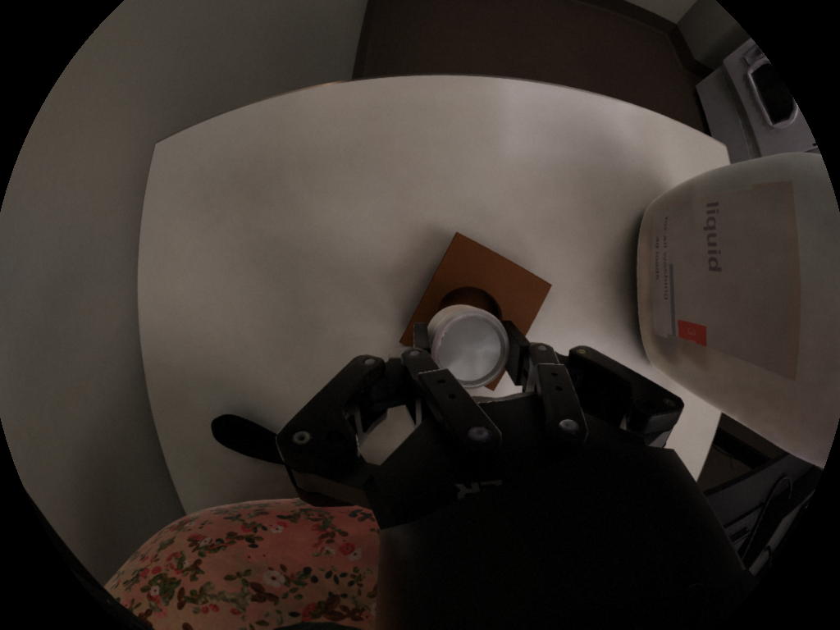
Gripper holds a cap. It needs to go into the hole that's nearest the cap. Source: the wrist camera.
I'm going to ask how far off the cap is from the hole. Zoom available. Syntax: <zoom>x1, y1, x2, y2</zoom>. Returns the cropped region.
<zoom>400, 250, 570, 420</zoom>
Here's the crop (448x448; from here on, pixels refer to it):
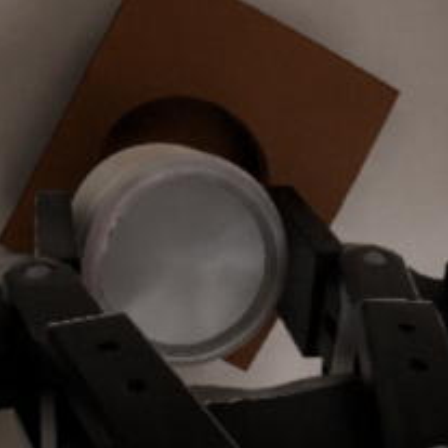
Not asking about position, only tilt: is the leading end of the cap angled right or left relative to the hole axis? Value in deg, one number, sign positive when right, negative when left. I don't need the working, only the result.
-6
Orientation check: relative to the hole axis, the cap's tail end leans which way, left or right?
right
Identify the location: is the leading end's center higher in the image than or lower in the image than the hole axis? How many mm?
9.7 mm lower
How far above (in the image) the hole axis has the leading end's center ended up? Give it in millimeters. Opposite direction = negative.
-9.7
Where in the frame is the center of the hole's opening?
(180, 187)
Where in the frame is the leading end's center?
(159, 242)
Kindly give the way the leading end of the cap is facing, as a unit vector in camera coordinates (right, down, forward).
[-0.02, -0.11, 0.99]
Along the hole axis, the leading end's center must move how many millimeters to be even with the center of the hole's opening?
Hard to tell when looking along the axis: roughly 16 to 37 mm. A side view would settle it.
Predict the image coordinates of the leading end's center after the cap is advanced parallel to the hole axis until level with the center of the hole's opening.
(155, 224)
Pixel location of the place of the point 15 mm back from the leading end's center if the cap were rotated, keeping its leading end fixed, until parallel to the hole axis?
(163, 255)
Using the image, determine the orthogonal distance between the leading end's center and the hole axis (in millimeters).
11.4
